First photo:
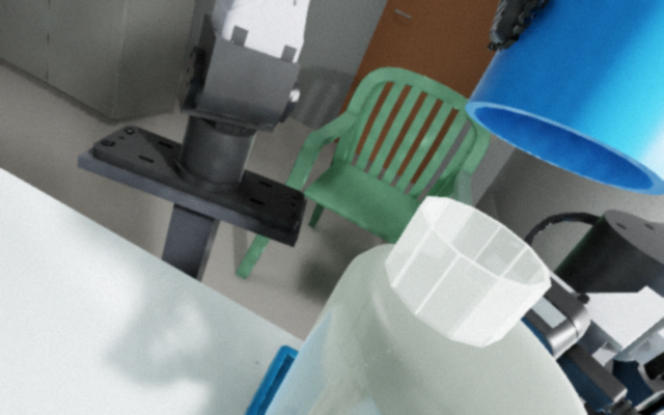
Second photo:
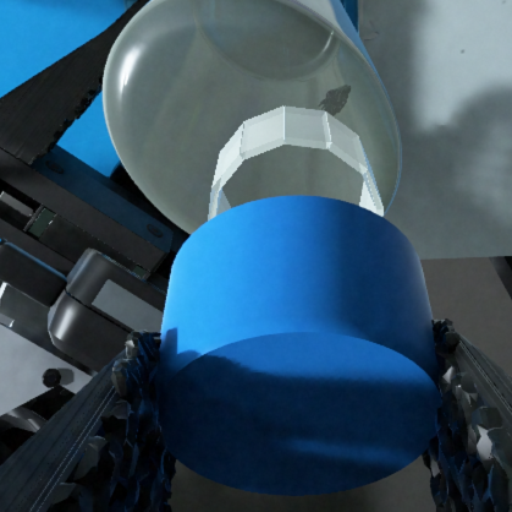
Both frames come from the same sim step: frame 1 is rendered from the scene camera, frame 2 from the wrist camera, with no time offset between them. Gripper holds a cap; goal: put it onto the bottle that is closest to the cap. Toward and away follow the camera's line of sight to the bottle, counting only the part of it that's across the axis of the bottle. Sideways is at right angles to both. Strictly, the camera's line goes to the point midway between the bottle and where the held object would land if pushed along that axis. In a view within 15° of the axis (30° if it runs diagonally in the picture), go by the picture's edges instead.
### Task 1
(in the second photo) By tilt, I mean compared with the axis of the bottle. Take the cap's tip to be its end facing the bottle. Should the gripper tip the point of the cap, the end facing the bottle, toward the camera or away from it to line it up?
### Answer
Away from it
